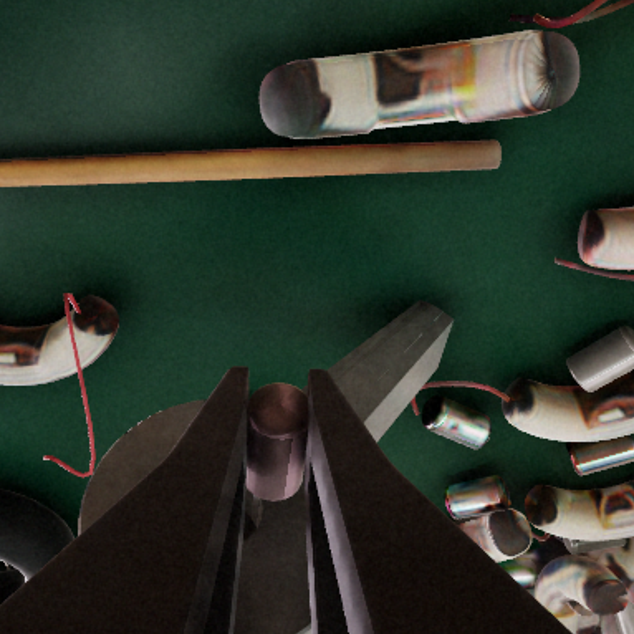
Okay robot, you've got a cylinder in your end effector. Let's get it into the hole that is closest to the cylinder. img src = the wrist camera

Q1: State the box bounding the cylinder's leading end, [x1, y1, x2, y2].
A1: [241, 449, 302, 502]
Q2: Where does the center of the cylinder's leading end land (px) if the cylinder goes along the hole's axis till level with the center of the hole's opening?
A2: (266, 514)
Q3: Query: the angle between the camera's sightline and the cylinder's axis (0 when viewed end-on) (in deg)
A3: 35
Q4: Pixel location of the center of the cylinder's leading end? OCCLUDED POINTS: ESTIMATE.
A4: (272, 475)
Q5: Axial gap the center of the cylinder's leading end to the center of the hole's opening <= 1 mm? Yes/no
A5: no
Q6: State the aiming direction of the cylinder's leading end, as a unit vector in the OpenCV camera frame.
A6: [-0.08, 0.81, 0.58]
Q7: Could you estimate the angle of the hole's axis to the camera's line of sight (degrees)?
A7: 31
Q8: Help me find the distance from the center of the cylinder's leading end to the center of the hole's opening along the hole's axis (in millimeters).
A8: 12.7
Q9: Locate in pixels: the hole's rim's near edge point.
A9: (216, 547)
